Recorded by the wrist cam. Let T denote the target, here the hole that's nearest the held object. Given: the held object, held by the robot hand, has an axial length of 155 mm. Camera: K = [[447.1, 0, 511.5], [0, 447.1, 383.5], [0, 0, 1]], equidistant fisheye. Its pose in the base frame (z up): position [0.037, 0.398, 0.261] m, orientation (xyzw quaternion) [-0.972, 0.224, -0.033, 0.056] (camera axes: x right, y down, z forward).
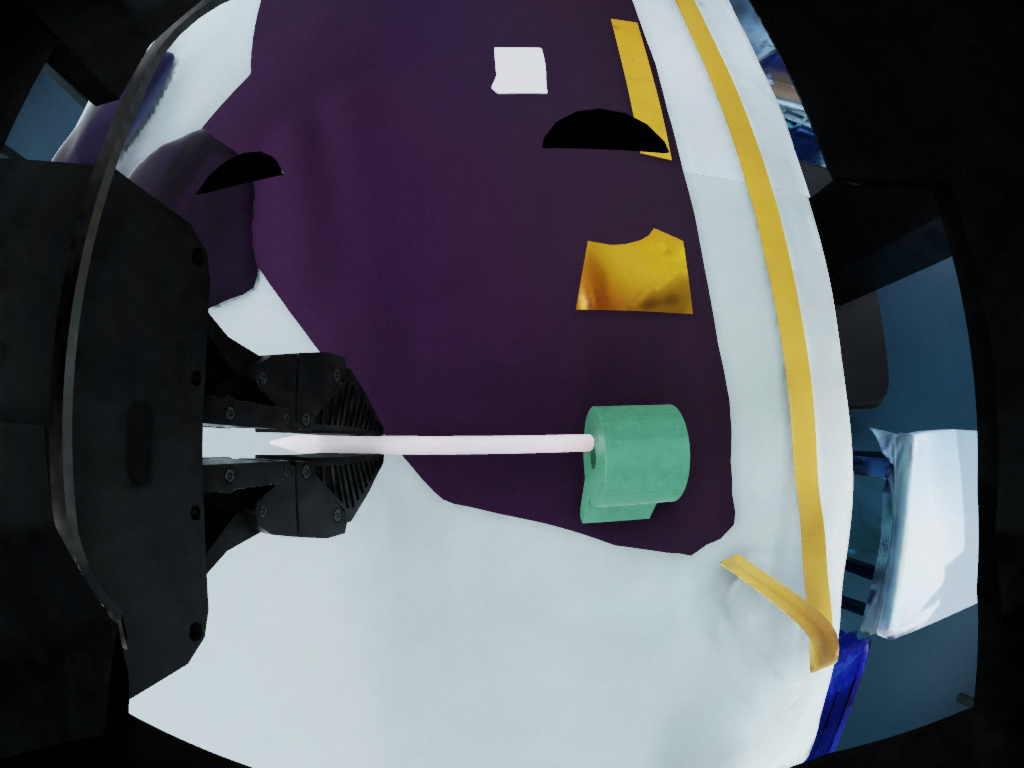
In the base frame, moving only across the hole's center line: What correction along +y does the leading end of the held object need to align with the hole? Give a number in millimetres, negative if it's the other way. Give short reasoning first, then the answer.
Move toward the bottom of the picture ≈ 7.1 mm, along [-0.42, -0.90, 0.03]
Move to the far side ≈ 1.8 mm, along [-0.01, -0.03, -1.00]
y: 7.1 × -0.9 + 1.8 × -0.03 = -6.4 mm
Answer: -6.4
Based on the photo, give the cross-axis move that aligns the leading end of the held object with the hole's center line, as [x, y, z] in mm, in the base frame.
[-3.0, -6.4, -1.6]
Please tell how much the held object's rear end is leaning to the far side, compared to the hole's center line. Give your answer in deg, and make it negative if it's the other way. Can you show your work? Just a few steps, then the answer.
If it were straight, the held object would be seen about 78° from end-on
It's seen about 69° from end-on
Its rear end leans 78 - 69 = 9° to the near side, so its leading end points to the far side
Answer: -9
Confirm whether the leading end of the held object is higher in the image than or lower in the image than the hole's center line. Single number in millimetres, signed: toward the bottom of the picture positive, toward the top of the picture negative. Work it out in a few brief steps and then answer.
Leading end at (591, 442), hole at (593, 456)
Gap along the axis ≈ 1.0 mm
Pushed straight in, it lands at (593, 442)
Its miss has a component of 14.3 px toward the top of the picture
Scale that way ≈ 2.02 px/mm
Offset = 14.3 / 2.02 = 7.1 mm
Answer: -7.1
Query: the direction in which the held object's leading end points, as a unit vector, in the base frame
[0.89, -0.42, -0.15]
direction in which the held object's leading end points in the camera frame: [0.98, 0.01, 0.19]
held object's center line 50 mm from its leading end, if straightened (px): (489, 444)
